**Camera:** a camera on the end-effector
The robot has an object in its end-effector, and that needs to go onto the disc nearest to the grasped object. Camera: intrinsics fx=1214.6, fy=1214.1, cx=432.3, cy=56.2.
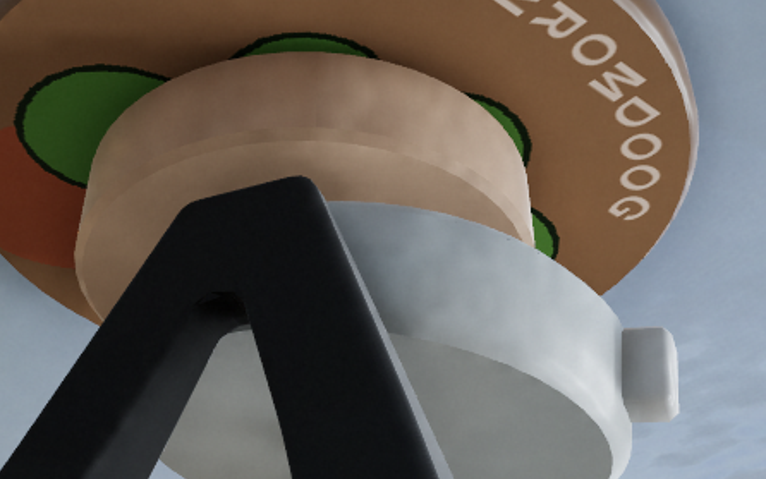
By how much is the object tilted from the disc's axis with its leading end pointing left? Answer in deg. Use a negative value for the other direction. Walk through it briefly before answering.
Leading end at x=386, y=326
10 mm back along its center line: x=374, y=406
If it were straight, that would be at x=387, y=404
The difference has a component of 12.4 px left
At about 8.94 px/mm, that's 12.4 / 8.94 = 1.4 mm
Its rear end leans asin(1.4 / 10) = 8° that way, so its leading end points right
So: -8
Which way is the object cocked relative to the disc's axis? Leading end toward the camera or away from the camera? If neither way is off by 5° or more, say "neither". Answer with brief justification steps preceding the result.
Leading end at x=386, y=326
10 mm back along its center line: x=374, y=406
If it were straight, that would be at x=387, y=404
The difference has a component of 2.6 px away from the camera
At about 4.44 px/mm, that's 2.6 / 4.44 = 0.6 mm
Its rear end leans asin(0.6 / 10) = 3° that way, so its leading end points toward the camera
So: neither
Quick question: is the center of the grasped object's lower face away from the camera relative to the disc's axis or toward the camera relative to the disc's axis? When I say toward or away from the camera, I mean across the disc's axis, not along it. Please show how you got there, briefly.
Leading end at x=386, y=326, disc at x=308, y=283
Gap along the axis ≈ 8.7 mm
Pushed straight on, it lands at x=385, y=265
Its miss has a component of 18.8 px toward the camera
Scale that way ≈ 4.64 px/mm
Offset = 18.8 / 4.64 = 4.1 mm
So: Toward
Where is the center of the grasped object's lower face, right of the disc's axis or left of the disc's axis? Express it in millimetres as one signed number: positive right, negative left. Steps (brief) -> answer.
Leading end at x=386, y=326, disc at x=308, y=283
Gap along the axis ≈ 8.7 mm
Pushed straight on, it lands at x=385, y=265
Its miss has a component of 76.4 px right
Scale that way ≈ 8.12 px/mm
Offset = 76.4 / 8.12 = 9.4 mm
So: +9.4
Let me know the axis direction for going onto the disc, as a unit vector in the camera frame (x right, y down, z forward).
[-0.04, -0.71, 0.70]
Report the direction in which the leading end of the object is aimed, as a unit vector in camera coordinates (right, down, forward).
[0.10, -0.74, 0.66]
